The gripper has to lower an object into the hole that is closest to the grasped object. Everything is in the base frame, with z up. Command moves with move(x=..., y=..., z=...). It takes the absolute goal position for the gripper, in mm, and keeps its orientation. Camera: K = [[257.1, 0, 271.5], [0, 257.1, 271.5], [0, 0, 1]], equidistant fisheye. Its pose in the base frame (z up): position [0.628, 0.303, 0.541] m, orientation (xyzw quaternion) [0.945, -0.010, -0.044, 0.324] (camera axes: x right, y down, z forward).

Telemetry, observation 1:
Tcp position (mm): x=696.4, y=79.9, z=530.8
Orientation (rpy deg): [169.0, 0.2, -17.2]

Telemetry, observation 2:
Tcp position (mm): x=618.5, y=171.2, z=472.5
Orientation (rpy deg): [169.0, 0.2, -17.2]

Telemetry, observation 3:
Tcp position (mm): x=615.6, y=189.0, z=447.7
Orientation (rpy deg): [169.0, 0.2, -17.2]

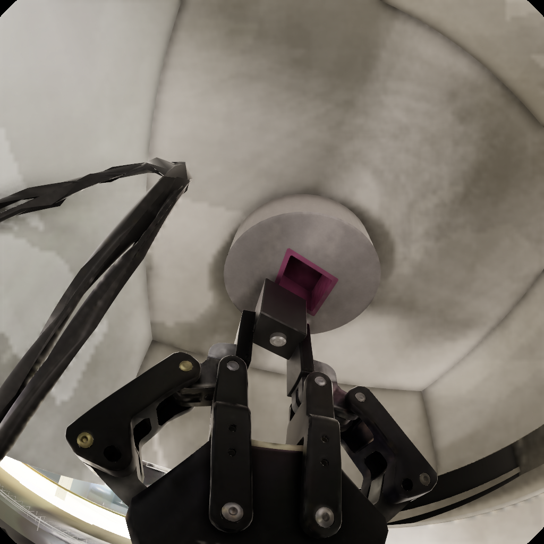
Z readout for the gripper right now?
447.7
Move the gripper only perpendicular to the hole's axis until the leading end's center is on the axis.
move(x=628.4, y=199.1, z=447.7)
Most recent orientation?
[169.0, 0.2, -17.2]
